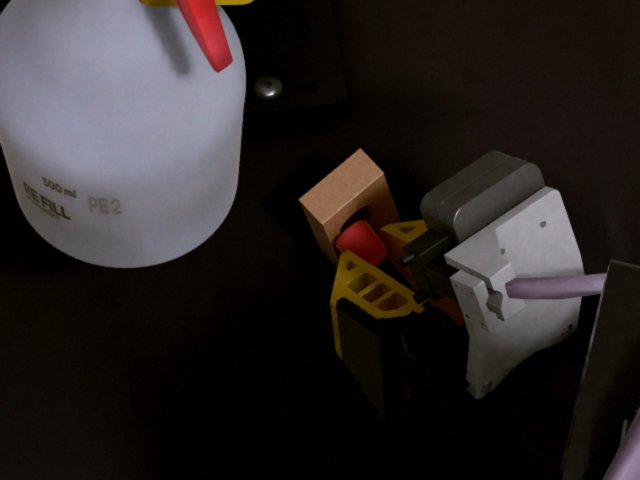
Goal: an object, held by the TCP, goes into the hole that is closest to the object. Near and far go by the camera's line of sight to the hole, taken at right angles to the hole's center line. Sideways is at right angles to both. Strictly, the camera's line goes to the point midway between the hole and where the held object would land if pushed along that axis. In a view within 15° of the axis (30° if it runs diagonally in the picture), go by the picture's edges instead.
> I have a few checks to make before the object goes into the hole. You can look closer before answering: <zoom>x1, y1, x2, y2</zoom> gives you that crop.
<zoom>290, 160, 400, 270</zoom>
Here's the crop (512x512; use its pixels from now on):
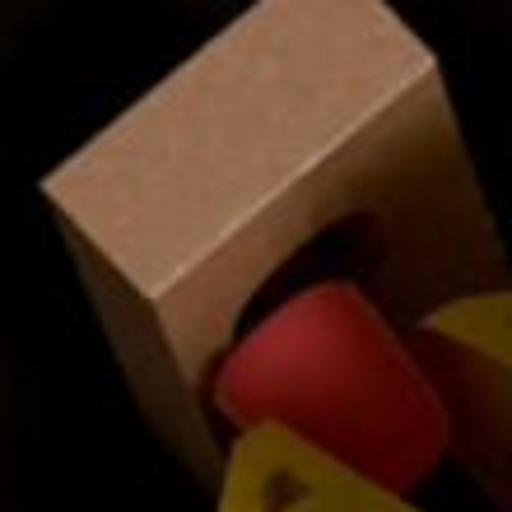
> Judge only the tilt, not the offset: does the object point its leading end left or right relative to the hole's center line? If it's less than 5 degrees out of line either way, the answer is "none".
none
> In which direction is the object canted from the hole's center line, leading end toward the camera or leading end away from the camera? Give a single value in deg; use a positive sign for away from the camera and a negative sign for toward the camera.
-3
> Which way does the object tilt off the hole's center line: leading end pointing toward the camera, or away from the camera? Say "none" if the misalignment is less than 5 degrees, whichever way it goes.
none
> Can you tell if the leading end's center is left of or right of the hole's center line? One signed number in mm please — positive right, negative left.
-5.1
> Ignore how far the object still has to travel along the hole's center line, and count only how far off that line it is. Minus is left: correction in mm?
5.1 mm
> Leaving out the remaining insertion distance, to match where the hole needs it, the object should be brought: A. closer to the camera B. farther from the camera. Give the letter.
B
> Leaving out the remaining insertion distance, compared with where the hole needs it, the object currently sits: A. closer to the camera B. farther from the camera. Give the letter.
A
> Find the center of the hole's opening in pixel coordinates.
(311, 288)
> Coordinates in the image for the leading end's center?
(282, 340)
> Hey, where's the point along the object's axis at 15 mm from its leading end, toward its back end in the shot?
(386, 460)
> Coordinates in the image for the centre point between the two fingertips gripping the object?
(337, 411)
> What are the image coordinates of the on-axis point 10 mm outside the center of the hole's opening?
(382, 363)
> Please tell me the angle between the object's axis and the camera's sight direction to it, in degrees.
71 degrees
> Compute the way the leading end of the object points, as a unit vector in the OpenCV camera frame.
[-0.62, -0.71, 0.34]
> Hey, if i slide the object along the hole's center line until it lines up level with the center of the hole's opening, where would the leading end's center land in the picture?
(257, 315)
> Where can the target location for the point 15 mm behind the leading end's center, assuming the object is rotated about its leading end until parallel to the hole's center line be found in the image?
(389, 454)
